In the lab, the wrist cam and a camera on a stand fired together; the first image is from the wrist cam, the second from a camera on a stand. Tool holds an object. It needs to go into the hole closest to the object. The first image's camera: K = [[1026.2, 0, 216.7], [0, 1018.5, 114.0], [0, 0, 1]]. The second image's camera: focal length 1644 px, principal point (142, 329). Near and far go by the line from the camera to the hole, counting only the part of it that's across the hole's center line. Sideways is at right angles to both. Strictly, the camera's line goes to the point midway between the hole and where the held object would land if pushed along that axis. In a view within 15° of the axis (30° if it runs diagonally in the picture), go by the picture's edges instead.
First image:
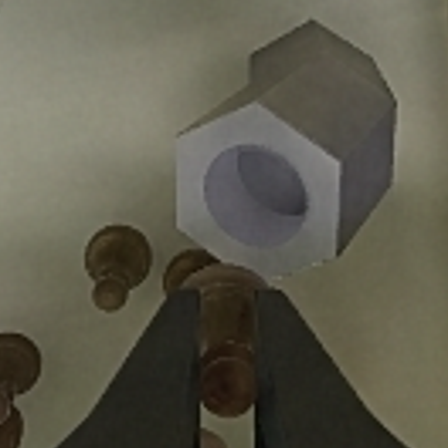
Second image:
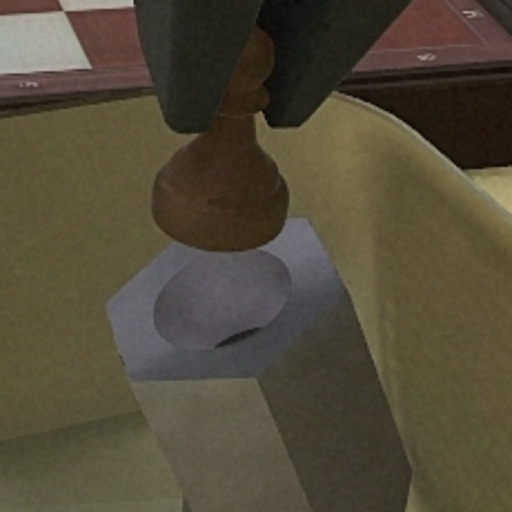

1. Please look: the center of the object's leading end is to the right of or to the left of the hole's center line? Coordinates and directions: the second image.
right
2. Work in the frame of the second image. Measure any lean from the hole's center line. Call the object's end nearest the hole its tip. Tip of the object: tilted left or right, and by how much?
Left by 23°
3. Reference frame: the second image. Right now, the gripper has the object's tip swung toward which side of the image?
Left
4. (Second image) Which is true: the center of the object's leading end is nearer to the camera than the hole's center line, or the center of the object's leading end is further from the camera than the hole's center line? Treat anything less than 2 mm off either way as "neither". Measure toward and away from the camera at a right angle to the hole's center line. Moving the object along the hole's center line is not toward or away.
nearer
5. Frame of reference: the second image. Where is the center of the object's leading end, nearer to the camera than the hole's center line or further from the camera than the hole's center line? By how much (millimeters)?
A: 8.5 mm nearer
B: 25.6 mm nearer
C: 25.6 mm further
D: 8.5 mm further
A
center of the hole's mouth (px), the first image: (254, 196)
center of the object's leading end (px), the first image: (225, 308)
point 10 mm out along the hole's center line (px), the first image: (226, 224)
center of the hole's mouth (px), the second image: (220, 297)
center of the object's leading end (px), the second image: (218, 216)
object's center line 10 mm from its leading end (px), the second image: (227, 126)
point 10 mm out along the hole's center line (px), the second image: (191, 228)
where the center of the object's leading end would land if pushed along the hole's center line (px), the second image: (266, 335)
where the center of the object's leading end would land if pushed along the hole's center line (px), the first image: (271, 255)
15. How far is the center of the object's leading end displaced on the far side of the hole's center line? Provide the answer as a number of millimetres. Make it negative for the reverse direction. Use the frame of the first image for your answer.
+5.1
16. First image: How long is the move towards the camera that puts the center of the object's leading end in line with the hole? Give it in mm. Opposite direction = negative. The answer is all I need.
+5.1
